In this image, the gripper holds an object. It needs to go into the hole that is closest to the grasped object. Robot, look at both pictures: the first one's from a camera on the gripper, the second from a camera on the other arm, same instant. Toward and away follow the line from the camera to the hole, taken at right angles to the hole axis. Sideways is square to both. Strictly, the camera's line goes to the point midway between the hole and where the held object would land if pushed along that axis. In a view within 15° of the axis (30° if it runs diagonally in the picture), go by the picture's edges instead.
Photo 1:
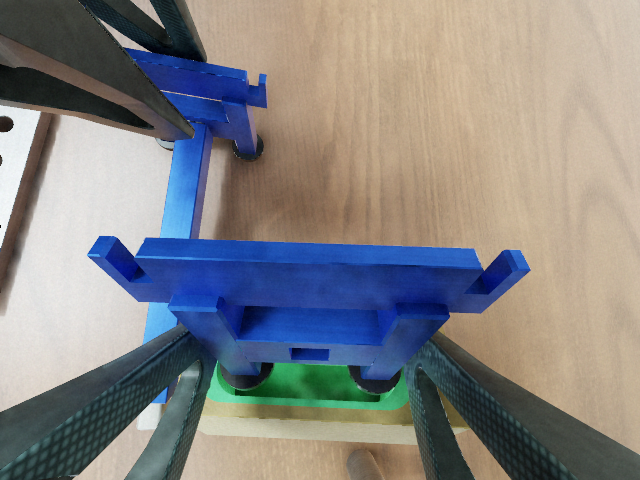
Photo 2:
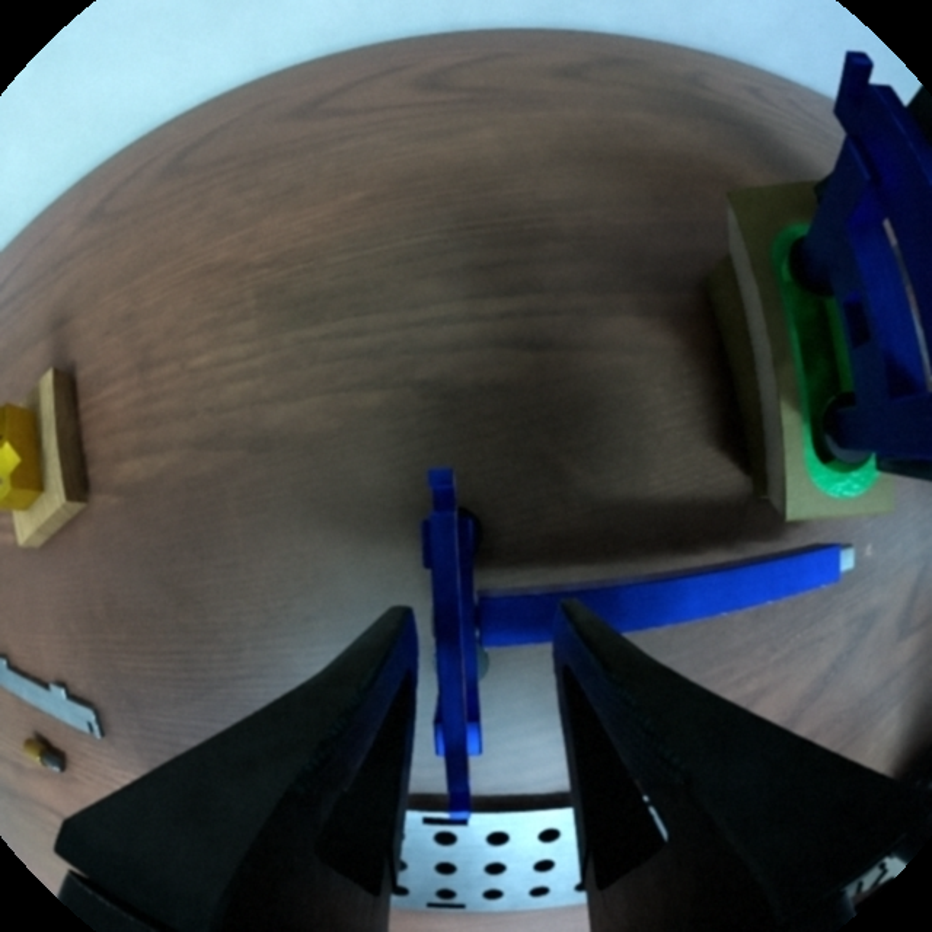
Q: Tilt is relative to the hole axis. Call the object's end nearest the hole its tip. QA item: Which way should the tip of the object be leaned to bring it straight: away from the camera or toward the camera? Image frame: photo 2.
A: The tip should be leaned 3° away from the camera.
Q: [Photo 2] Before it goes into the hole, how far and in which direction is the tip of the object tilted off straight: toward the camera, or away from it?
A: 3° toward the camera
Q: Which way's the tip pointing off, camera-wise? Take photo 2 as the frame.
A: Toward the camera.
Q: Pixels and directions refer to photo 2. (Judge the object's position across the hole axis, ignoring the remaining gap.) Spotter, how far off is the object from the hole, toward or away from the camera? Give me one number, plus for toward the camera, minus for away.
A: -1 mm
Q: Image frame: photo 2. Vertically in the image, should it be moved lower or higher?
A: Lower
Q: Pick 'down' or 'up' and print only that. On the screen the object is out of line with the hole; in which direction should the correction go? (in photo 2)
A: down
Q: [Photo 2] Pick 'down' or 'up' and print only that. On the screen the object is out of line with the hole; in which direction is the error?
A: up
